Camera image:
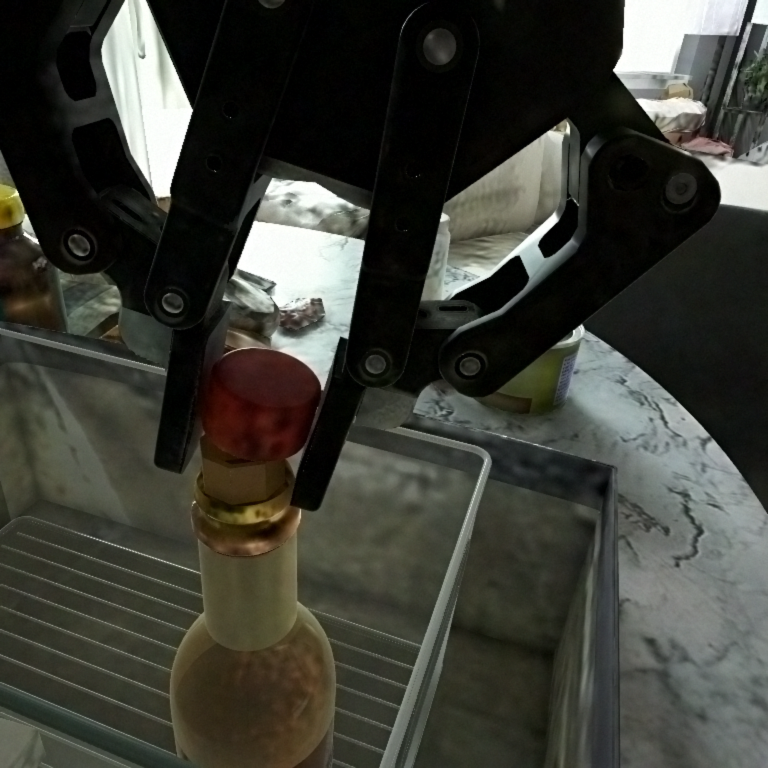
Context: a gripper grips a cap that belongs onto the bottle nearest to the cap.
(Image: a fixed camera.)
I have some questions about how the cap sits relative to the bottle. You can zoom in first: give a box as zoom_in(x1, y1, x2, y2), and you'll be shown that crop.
zoom_in(150, 330, 350, 530)
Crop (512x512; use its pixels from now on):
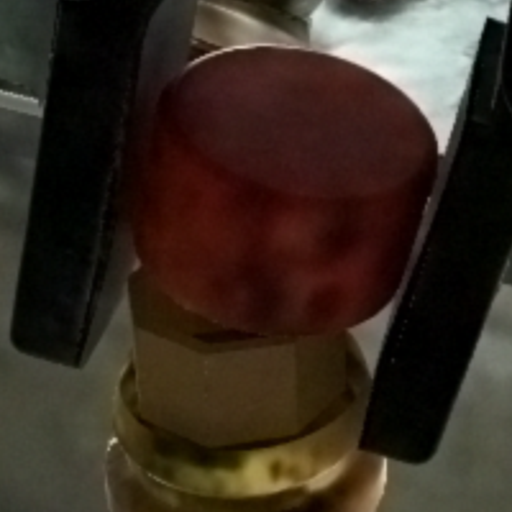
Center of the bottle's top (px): (237, 288)
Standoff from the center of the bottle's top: 4 mm
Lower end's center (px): (270, 244)
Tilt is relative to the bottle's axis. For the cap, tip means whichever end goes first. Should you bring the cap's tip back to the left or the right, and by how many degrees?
The right, 11.8°
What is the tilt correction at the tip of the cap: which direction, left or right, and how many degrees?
Right, 11.8°
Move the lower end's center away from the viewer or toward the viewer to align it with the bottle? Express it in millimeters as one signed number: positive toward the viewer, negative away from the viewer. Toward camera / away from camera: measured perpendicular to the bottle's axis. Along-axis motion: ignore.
+1
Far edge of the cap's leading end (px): (269, 163)
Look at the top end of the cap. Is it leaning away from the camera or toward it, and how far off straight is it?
Toward the camera, 5.2 degrees
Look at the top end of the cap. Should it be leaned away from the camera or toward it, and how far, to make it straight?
Away from the camera, 5.2 degrees
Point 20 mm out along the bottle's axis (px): (228, 91)
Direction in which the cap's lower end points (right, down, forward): [-0.29, 0.81, 0.52]
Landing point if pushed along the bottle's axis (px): (271, 279)
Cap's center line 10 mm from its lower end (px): (292, 154)
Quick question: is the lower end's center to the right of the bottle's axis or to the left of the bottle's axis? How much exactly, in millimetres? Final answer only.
Right, 3 mm
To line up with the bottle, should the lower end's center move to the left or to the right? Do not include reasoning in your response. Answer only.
Left
